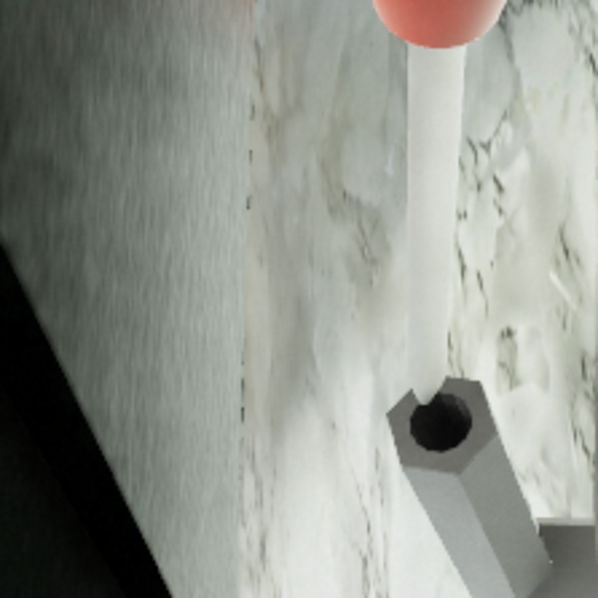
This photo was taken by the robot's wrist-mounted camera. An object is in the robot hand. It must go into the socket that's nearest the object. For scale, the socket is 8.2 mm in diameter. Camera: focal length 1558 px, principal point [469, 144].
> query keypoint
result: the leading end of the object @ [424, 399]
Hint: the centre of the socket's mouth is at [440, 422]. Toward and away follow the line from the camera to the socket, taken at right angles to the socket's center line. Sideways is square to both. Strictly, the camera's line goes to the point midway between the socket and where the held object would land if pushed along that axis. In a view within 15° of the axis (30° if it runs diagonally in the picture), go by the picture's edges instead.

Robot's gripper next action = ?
Tilt the object's tail end 10.1° to the left and 8.2° further from the camera, pivoting on its leading end. Then push it straight in.
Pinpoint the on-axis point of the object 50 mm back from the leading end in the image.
[431, 200]
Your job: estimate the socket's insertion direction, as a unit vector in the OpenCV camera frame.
[0.18, 0.56, 0.81]
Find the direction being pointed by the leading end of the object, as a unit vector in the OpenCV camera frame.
[-0.04, 0.52, 0.85]
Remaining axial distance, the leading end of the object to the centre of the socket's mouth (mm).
7.3 mm
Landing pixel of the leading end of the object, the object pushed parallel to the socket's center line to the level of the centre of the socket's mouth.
[436, 424]
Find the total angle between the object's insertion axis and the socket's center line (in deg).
13.0°
